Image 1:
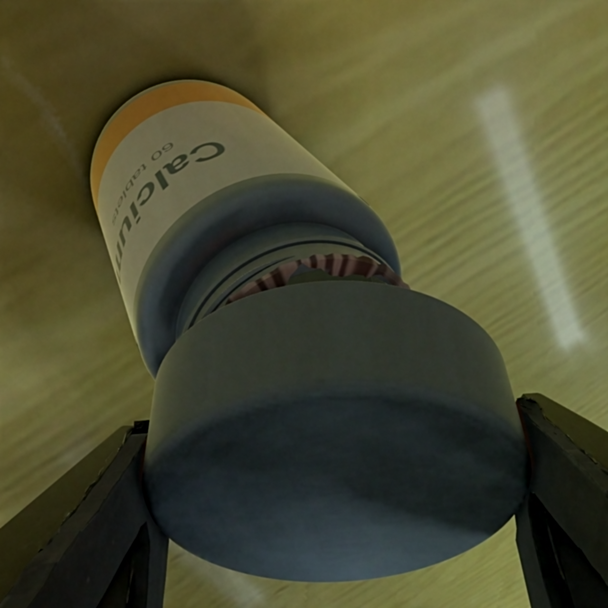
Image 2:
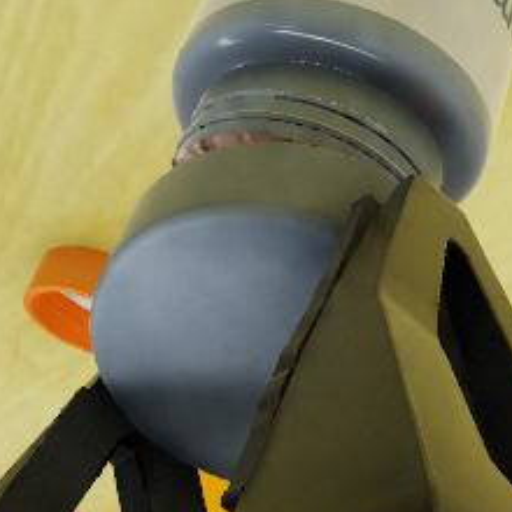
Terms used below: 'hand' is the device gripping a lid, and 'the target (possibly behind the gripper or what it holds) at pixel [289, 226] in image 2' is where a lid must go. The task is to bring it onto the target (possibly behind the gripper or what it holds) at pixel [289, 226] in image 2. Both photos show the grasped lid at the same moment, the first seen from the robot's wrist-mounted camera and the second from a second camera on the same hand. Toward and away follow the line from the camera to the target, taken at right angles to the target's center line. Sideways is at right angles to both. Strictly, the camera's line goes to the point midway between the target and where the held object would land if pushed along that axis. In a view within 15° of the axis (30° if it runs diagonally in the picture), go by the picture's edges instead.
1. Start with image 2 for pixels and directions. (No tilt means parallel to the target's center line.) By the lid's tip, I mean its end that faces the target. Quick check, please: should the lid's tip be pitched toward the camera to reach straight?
Yes

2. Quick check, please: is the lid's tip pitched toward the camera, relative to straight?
No

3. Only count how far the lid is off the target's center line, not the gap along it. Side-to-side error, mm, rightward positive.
3 mm
